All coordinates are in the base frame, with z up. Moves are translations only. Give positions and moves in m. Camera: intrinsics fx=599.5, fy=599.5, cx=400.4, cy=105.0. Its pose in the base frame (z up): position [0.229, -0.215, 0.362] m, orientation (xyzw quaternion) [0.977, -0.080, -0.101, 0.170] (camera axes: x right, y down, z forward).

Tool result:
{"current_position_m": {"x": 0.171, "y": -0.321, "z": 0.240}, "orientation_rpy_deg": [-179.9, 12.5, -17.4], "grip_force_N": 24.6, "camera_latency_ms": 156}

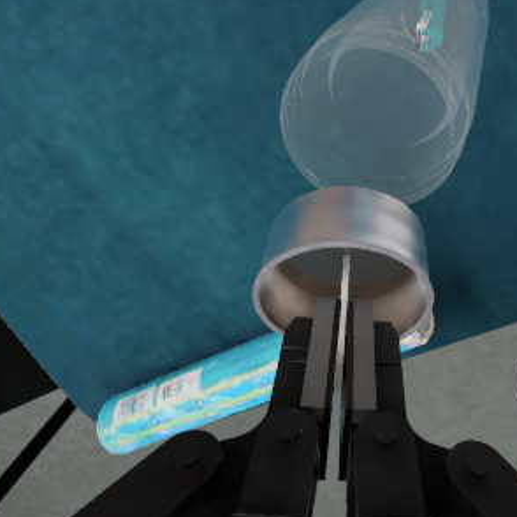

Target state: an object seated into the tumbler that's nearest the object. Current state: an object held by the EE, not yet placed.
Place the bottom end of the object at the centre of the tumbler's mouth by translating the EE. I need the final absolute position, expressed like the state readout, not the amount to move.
{"x": 0.178, "y": -0.294, "z": 0.216}
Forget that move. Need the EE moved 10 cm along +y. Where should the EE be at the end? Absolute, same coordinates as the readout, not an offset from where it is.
{"x": 0.171, "y": -0.221, "z": 0.240}
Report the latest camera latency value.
156 ms
